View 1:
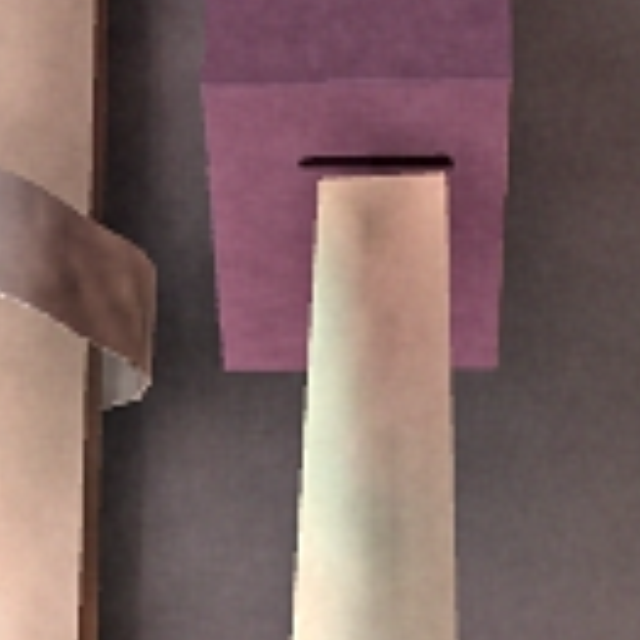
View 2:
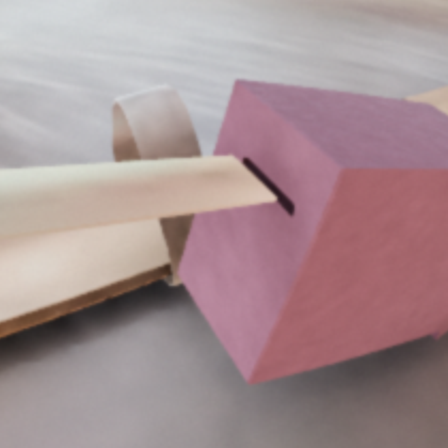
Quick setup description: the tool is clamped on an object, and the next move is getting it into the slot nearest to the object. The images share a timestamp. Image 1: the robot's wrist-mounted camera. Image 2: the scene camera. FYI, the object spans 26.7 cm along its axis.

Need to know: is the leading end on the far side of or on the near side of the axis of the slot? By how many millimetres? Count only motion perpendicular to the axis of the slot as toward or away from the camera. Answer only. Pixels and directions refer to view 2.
Near side, 1.4 mm
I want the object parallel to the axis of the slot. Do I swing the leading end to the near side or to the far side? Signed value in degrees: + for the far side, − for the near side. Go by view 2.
3
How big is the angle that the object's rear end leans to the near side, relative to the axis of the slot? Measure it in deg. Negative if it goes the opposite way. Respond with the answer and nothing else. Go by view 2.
-3
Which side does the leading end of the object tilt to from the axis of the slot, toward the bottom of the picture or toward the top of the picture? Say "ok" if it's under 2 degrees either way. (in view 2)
Up
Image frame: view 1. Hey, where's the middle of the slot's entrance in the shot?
[375, 161]
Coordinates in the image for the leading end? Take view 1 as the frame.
[382, 176]
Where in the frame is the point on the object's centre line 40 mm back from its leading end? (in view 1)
[380, 542]
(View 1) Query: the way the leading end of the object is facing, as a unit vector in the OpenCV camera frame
[0.03, -0.93, 0.35]
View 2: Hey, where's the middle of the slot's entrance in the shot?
[267, 183]
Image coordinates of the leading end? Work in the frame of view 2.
[254, 176]
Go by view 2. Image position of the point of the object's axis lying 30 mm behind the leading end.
[41, 197]
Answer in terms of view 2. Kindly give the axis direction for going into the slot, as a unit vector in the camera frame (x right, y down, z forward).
[0.86, 0.00, 0.51]
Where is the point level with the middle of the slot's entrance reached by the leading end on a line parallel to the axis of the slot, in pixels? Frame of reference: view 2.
[273, 176]
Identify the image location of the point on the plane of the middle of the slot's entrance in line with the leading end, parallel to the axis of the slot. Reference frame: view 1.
[383, 149]
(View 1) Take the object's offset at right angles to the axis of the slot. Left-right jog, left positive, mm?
0.7 mm
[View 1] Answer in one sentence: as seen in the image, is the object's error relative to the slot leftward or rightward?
Its error is rightward.
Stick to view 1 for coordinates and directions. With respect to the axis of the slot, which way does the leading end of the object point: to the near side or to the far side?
Near side
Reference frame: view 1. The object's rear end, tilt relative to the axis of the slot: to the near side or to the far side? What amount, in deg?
Far side, 5 degrees
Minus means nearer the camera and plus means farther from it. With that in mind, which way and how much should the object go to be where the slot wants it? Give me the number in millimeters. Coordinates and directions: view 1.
+1.5 mm
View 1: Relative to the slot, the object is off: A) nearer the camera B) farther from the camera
A
